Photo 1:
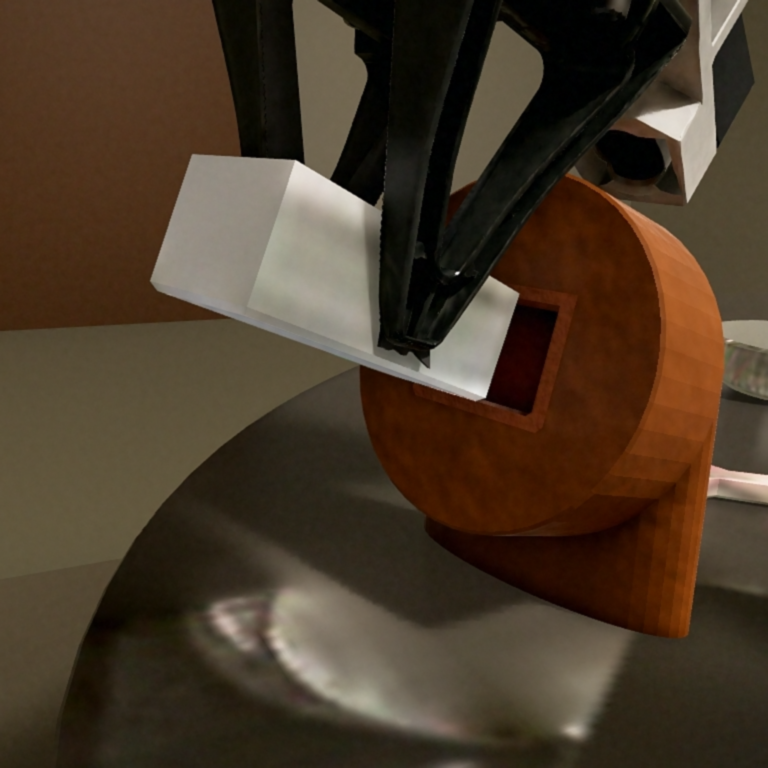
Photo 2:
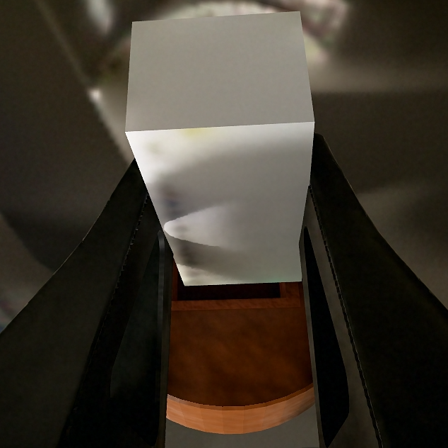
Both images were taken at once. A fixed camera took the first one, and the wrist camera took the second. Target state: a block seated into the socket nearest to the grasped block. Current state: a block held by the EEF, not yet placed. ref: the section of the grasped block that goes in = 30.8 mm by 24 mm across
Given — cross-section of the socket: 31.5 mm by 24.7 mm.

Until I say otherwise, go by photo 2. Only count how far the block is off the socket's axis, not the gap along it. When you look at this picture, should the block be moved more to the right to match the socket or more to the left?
left

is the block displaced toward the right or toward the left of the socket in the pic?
toward the right

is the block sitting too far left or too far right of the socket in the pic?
too far right

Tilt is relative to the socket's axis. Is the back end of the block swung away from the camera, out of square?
No
